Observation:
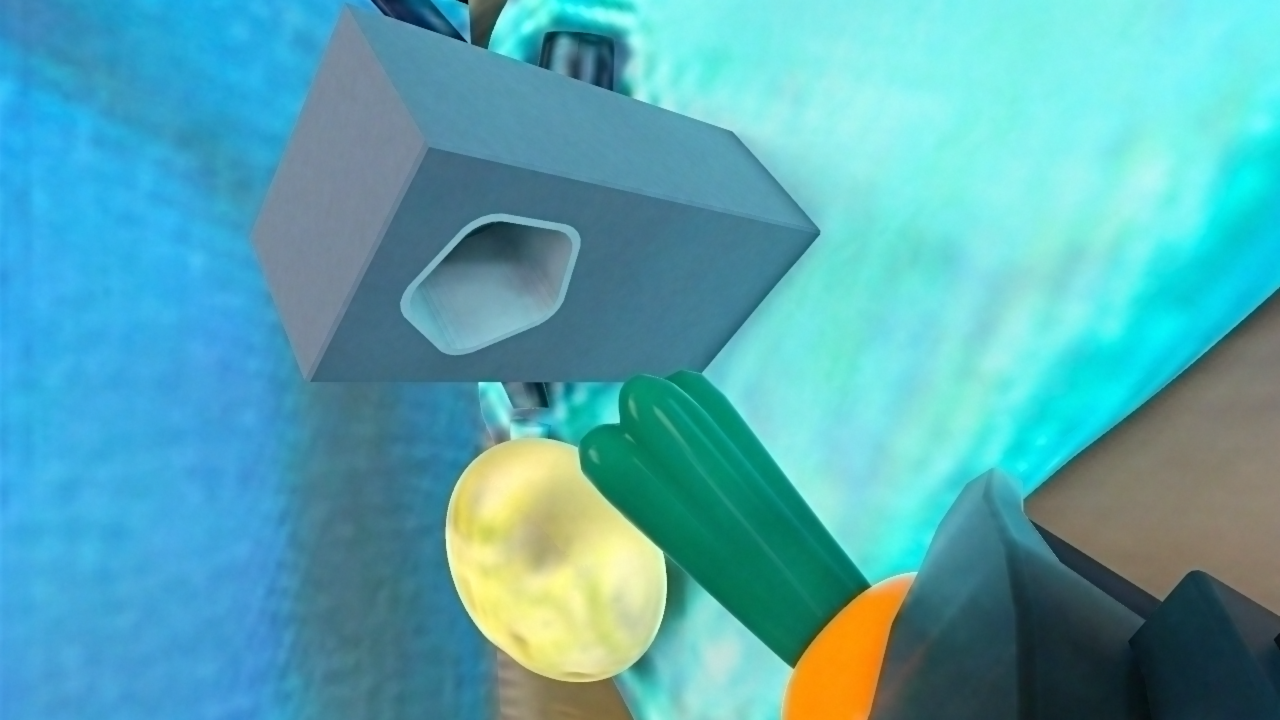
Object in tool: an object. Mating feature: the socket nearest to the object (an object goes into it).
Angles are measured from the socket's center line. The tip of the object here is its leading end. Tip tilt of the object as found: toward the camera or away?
As found, the tip is tilted 2° away from the camera.

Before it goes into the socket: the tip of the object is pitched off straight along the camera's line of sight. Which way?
Away from the lens

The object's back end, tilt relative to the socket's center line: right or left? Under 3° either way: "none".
Right

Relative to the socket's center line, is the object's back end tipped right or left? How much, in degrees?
12° right
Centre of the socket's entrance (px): (495, 286)
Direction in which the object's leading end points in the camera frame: [-0.63, -0.60, 0.49]
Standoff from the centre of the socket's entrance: 23.7 mm
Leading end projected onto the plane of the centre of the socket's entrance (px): (538, 268)
